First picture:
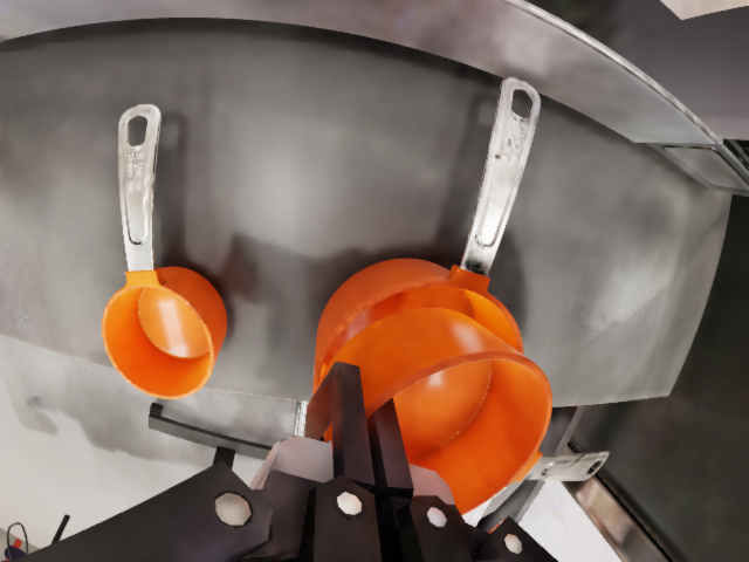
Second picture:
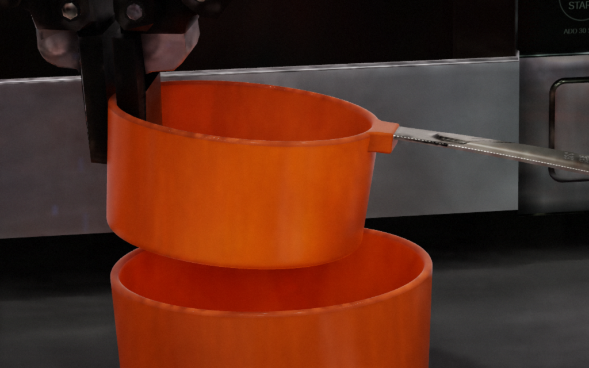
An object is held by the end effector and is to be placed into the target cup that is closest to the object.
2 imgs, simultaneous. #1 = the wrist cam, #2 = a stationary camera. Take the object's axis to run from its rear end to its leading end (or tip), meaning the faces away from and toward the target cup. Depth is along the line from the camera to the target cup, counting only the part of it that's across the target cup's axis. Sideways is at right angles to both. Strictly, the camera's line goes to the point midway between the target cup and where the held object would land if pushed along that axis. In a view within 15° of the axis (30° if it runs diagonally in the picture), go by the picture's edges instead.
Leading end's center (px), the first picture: (411, 395)
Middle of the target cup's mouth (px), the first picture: (426, 388)
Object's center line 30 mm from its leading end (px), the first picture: (446, 451)
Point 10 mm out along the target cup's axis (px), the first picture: (434, 402)
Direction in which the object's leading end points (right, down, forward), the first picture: [-0.27, -0.32, 0.91]
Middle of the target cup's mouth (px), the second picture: (271, 264)
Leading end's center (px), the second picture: (234, 230)
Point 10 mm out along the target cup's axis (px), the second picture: (270, 229)
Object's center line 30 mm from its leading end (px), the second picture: (243, 124)
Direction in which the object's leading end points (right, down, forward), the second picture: [-0.09, 0.96, 0.25]
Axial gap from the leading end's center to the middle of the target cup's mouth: 9 mm
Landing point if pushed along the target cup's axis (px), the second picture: (235, 263)
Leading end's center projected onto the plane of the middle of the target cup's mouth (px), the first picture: (404, 381)

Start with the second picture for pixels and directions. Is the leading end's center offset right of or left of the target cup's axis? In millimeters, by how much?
Left, 10 mm

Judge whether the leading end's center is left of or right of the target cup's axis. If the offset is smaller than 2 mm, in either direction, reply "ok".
Left

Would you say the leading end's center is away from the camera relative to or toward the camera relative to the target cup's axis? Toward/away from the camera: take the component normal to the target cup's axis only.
Away

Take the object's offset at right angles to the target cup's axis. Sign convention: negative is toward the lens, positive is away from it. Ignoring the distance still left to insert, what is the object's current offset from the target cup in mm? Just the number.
1

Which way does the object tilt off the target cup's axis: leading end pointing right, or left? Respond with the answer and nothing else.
Left

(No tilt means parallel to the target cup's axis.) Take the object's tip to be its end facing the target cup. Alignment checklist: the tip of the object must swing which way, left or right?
right

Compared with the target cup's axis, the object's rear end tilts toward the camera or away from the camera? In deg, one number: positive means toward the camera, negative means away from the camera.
1

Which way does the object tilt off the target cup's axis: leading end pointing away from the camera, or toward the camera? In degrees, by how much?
Away, 1°
